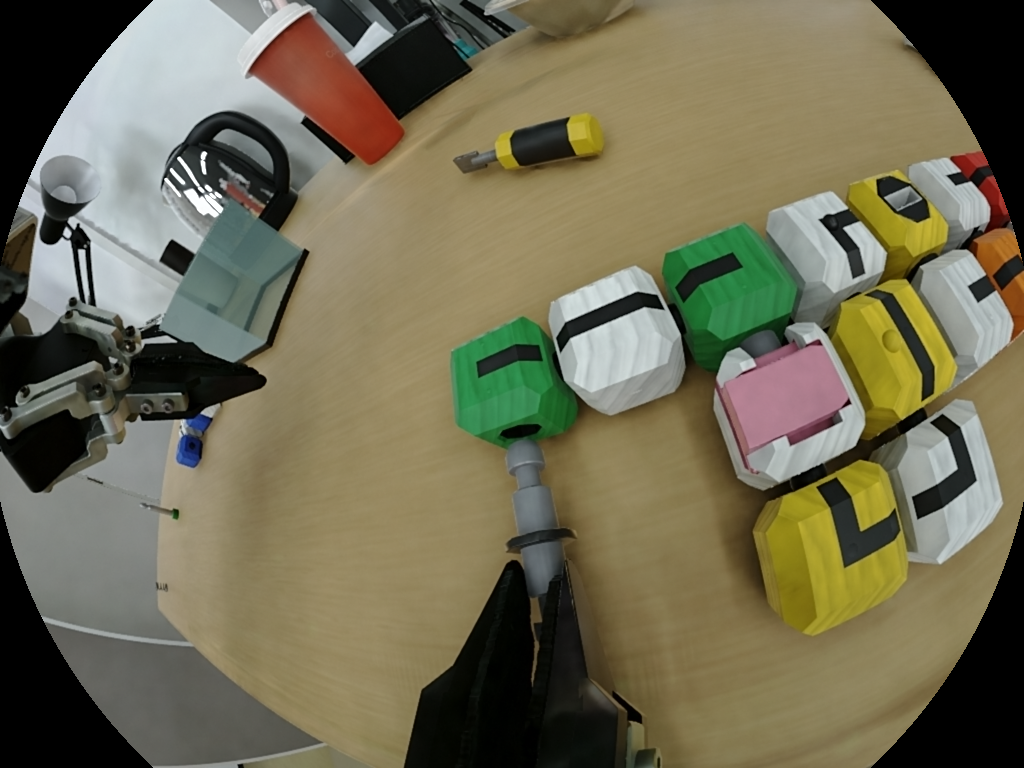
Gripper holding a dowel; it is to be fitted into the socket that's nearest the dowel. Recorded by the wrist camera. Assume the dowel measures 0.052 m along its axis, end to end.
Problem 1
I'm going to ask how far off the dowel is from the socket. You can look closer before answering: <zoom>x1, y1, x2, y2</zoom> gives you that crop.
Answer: <zoom>420, 400, 620, 600</zoom>
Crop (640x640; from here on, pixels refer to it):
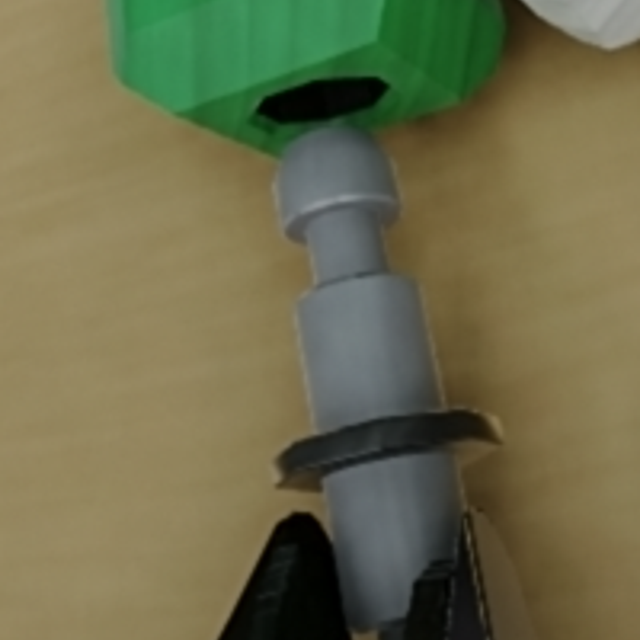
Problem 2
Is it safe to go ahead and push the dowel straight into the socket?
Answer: No. Tilt the dowel's tail end 8° farther from the camera, pivoting on its leading end. Then slide it straight in.
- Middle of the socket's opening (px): (322, 105)
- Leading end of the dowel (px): (328, 144)
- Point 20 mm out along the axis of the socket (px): (367, 341)
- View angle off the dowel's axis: 65°
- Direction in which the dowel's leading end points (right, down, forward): [-0.15, -0.81, 0.57]
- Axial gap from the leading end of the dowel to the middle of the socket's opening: 3.4 mm
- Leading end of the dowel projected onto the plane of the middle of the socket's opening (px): (321, 106)
